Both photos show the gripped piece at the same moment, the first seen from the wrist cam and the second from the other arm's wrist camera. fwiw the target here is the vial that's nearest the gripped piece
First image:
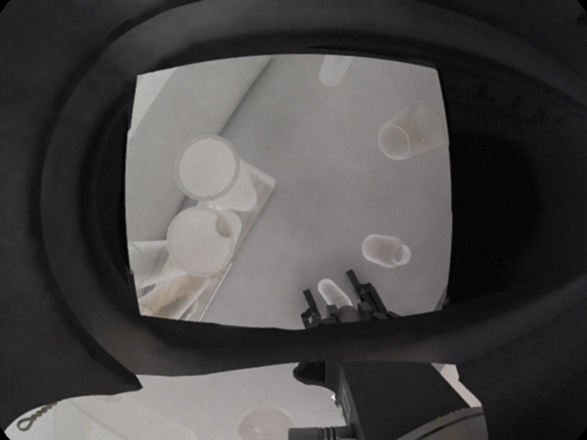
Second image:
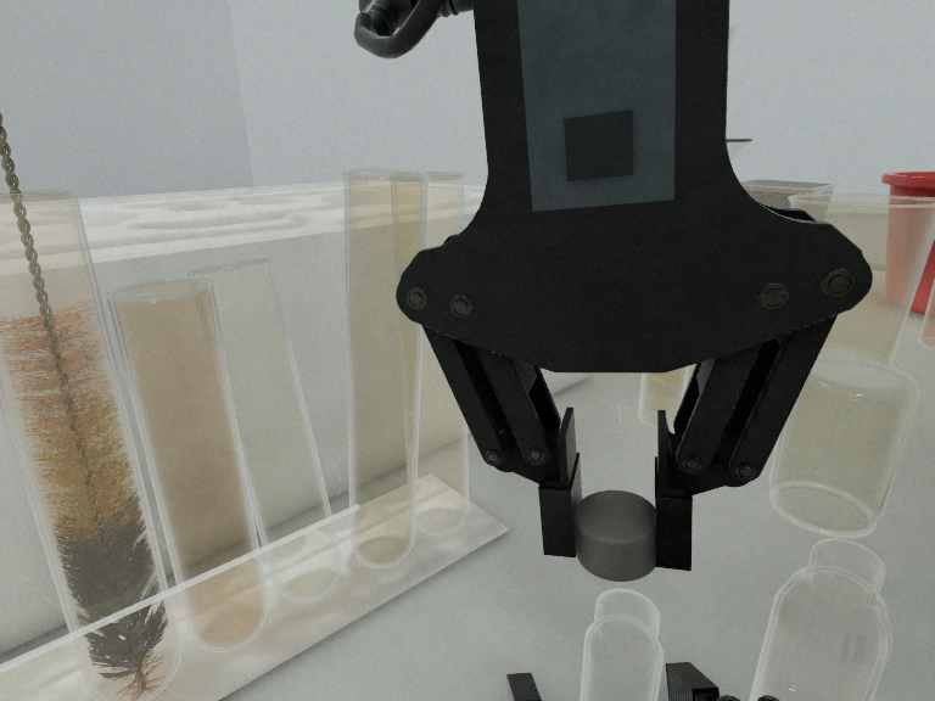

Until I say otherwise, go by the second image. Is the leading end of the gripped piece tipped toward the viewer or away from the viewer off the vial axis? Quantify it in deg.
3° away

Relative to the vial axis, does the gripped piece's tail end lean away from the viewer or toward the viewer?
toward

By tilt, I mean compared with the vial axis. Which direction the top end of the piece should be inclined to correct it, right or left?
It should be inclined to the right.

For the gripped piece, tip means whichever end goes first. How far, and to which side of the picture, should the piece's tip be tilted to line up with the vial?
5° to the left

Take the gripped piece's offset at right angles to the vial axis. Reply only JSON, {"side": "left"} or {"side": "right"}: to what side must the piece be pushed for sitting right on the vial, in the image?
{"side": "right"}

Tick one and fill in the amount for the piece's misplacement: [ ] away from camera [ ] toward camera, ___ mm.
Away from camera, 0.6 mm

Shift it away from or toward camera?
Toward
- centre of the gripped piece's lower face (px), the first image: (346, 315)
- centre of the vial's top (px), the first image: (345, 309)
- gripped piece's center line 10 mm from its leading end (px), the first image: (348, 320)
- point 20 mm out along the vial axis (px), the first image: (352, 317)
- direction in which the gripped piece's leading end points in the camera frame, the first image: [0.00, -0.06, 1.00]
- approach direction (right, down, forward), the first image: [-0.10, -0.01, 1.00]
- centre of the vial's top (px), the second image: (627, 607)
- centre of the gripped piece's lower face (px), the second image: (617, 553)
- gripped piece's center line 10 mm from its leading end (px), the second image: (616, 520)
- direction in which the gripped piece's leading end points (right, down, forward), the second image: [0.12, 0.92, 0.36]
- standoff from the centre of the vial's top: 15.7 mm
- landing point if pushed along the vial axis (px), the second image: (612, 601)
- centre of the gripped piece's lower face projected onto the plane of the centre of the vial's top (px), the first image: (341, 309)

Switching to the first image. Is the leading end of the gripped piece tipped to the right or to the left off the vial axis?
right

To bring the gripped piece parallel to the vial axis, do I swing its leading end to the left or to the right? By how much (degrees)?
5° left
